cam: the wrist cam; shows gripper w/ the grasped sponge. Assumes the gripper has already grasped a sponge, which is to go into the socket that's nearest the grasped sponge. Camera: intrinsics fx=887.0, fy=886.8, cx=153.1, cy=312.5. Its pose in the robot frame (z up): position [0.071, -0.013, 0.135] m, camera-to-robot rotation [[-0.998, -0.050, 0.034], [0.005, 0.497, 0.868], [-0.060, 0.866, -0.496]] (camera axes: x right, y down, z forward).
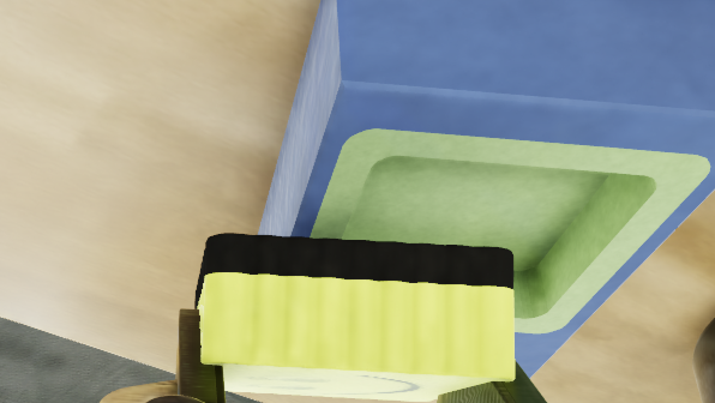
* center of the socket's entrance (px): [469, 247]
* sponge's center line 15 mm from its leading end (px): [332, 351]
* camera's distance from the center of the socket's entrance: 18.9 cm
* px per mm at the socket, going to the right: 5.3
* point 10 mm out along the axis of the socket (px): [475, 290]
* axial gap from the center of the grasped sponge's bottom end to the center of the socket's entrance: 12 mm
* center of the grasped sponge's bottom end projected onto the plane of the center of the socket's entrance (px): [331, 222]
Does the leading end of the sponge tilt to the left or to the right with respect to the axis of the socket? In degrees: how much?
5 degrees right
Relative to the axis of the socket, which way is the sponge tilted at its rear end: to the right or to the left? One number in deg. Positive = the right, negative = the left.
-5
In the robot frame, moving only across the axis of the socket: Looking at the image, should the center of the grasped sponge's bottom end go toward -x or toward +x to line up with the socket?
-x
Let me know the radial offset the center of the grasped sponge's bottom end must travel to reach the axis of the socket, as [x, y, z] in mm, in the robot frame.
[-28.6, 6.3, 0.0]
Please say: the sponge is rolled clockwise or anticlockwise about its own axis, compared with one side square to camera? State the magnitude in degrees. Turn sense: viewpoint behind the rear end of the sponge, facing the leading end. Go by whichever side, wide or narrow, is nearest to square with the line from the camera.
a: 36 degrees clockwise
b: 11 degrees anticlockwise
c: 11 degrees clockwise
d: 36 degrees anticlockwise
c
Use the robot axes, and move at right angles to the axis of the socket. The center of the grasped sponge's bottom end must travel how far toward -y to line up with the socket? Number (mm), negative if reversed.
-6
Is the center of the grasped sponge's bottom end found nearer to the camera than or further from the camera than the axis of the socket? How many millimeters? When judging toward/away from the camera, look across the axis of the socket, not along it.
14 mm nearer
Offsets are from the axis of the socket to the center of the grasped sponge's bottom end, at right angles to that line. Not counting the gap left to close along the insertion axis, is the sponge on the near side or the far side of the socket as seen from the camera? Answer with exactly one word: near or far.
near
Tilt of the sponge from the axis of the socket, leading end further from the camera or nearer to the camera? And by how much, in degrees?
19 degrees nearer
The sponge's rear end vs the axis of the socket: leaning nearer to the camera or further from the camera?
further
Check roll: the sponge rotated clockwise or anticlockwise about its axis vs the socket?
anticlockwise
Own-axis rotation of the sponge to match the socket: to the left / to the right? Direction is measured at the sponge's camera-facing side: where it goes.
right
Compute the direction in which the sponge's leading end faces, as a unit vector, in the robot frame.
[0.00, -0.34, -0.94]
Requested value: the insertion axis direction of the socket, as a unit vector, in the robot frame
[0.00, 0.00, -1.00]
